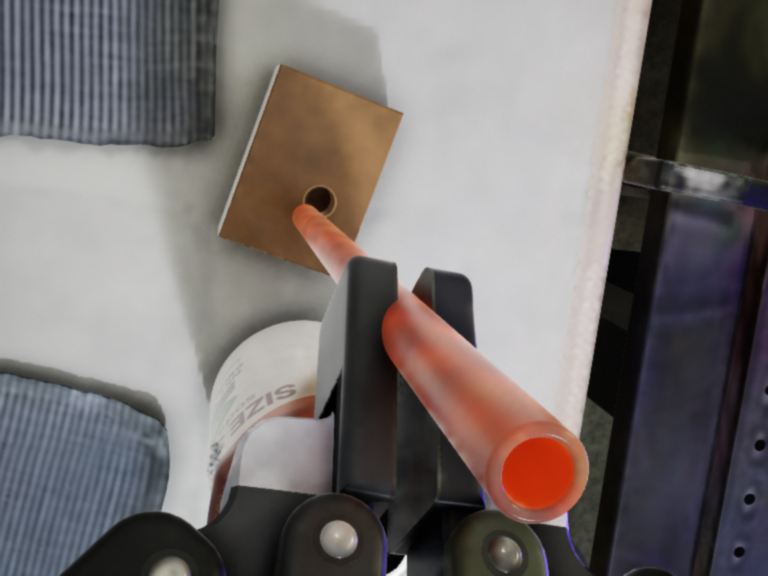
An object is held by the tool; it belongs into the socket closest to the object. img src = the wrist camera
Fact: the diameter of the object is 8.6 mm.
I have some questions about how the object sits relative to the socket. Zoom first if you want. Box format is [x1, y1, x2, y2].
[240, 160, 340, 260]
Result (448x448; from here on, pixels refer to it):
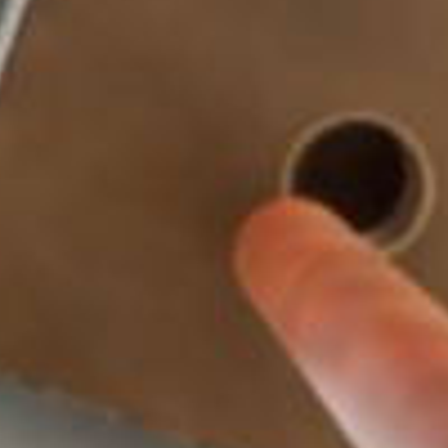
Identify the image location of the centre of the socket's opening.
(357, 188)
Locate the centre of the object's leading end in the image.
(293, 257)
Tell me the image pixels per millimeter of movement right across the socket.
13.3
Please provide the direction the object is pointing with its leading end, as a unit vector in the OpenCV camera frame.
[-0.17, -0.17, 0.97]
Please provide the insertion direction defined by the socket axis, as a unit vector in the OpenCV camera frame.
[-0.18, -0.19, 0.97]
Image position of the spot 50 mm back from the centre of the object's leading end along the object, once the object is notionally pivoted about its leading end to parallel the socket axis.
(370, 352)
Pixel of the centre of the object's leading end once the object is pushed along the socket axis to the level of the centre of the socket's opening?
(282, 243)
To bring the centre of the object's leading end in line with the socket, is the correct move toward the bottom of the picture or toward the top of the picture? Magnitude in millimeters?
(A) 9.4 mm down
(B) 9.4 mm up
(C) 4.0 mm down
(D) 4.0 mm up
D
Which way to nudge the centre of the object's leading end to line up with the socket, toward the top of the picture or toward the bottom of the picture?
up
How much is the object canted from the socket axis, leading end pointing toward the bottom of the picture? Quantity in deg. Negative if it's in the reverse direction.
1
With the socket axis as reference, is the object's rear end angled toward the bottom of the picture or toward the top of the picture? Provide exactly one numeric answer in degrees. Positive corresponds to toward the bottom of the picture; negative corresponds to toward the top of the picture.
-1
